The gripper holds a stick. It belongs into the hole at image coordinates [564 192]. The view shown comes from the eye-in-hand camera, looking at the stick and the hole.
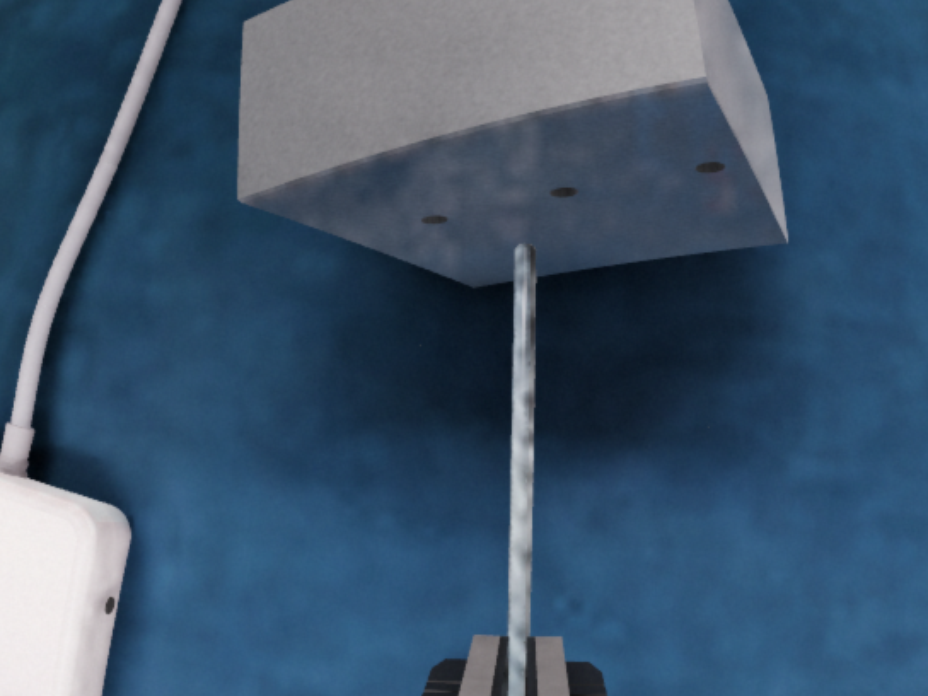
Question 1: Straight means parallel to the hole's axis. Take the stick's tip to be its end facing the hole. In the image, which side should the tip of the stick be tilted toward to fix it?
Left
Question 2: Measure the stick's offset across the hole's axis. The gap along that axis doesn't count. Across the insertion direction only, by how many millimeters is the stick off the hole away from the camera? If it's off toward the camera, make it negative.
+8.0 mm
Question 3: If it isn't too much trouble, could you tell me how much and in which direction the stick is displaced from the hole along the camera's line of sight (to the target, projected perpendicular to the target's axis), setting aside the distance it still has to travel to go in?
8.0 mm away from the camera
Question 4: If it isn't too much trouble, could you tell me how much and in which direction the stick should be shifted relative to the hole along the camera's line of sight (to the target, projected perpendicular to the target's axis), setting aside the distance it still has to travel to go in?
8.0 mm toward the camera
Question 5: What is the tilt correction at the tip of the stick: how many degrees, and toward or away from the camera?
3.6° toward the camera
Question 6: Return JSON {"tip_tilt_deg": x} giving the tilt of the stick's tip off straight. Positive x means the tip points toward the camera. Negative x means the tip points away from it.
{"tip_tilt_deg": -3.6}
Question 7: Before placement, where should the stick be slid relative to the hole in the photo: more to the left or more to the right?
It should be slid more to the right.
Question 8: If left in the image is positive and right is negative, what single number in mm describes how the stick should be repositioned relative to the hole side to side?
-8.2 mm
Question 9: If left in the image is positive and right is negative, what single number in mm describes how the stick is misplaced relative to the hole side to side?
+8.2 mm
